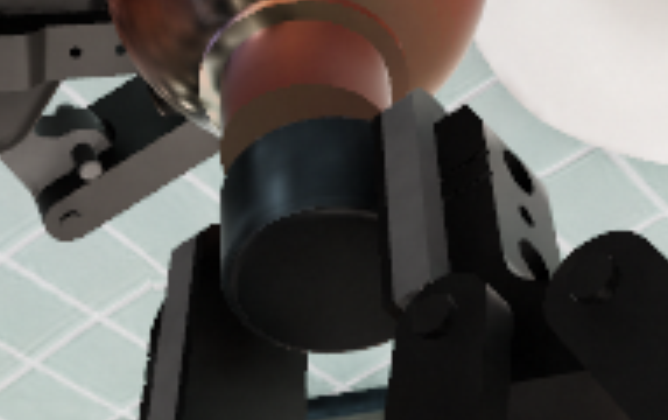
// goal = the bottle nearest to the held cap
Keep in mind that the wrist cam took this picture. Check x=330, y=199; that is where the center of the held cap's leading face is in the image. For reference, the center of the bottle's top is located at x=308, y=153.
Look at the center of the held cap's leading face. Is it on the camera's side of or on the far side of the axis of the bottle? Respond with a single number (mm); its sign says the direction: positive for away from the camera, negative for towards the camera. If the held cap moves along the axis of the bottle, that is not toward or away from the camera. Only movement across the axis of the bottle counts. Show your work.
Leading end at x=330, y=199, bottle at x=308, y=153
Gap along the axis ≈ 6.5 mm
Pushed straight on, it lands at x=327, y=167
Its miss has a component of 15.2 px away from the camera
Scale that way ≈ 5.2 px/mm
Offset = 15.2 / 5.2 = 2.9 mm
Answer: 2.9

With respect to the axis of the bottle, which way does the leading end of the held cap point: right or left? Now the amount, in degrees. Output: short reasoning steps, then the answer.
Leading end at x=330, y=199
10 mm back along its center line: x=334, y=251
If it were straight, that would be at x=333, y=251
The difference has a component of 0.6 px right
At about 7.47 px/mm, that's 0.6 / 7.47 = 0.1 mm
Its tail end leans asin(0.1 / 10) = 1° that way, so its leading end points left
Answer: left, 1 deg
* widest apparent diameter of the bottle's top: 178 px
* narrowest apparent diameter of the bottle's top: 131 px
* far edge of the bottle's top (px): x=312, y=216
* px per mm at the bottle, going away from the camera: 5.3
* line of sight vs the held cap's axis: 45 deg
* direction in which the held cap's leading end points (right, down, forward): [-0.07, -0.74, 0.67]
